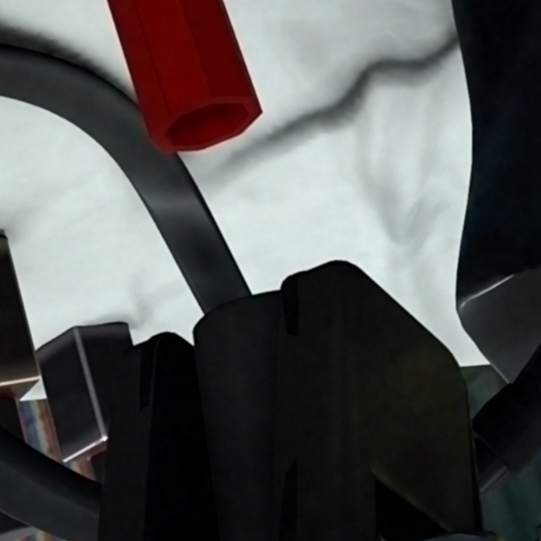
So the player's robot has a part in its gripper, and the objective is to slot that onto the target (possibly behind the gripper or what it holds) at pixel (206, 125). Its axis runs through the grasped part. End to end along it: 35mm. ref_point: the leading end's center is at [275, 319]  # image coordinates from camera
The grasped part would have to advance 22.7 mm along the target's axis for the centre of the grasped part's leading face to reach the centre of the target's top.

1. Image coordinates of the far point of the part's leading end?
[282, 345]

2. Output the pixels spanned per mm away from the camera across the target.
3.7

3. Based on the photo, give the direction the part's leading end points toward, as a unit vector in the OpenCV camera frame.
[-0.13, -0.87, 0.47]

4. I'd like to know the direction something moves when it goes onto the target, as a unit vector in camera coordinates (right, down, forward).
[-0.29, -0.87, 0.39]

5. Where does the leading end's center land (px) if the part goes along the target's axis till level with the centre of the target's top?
[209, 122]

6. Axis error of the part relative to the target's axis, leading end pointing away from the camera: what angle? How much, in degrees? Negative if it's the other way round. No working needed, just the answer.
5

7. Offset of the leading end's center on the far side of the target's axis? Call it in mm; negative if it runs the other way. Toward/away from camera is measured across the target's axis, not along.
-0.6
